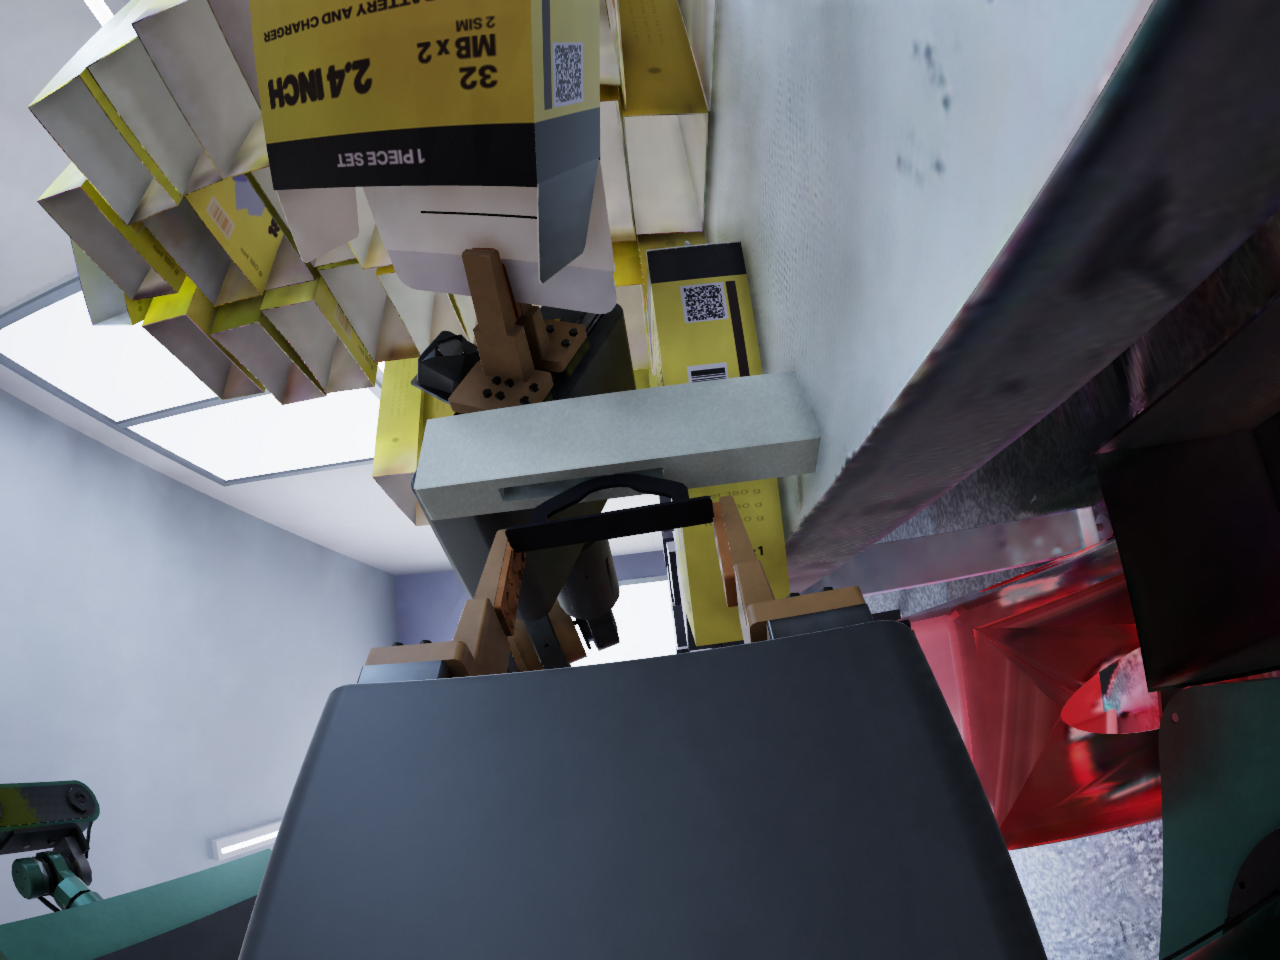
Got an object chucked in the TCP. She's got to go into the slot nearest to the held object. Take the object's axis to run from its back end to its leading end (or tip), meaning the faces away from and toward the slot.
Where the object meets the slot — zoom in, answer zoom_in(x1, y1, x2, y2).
zoom_in(390, 300, 810, 720)
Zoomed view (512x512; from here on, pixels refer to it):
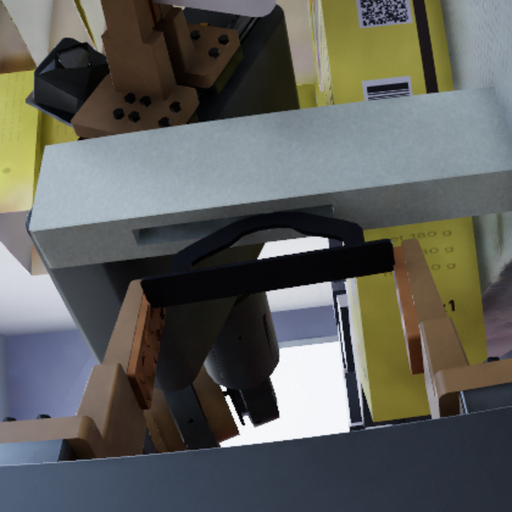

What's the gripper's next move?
Swing the object's back end 2.4 deg to the right and 11.8 deg further from the camera, pivoting on its leading end. Twist it 3.4 deg clockwise, as seen from its back end. Move the object 9.3 mm to the left and 4.9 mm further from the camera. Then guide it straight in.
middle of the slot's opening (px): [232, 225]
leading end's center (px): [266, 215]
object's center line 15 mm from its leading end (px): [266, 251]
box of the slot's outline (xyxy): [131, 204, 334, 246]
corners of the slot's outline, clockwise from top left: [131, 229], [332, 204], [334, 221], [138, 246]
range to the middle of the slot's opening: 21.8 cm
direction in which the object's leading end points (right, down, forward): [-0.04, -0.61, 0.79]
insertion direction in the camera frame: [-0.08, -0.76, 0.65]
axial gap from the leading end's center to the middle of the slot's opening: 1.2 mm
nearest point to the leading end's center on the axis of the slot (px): [232, 229]
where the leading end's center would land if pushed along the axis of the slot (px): [266, 212]
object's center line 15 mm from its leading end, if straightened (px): [269, 259]
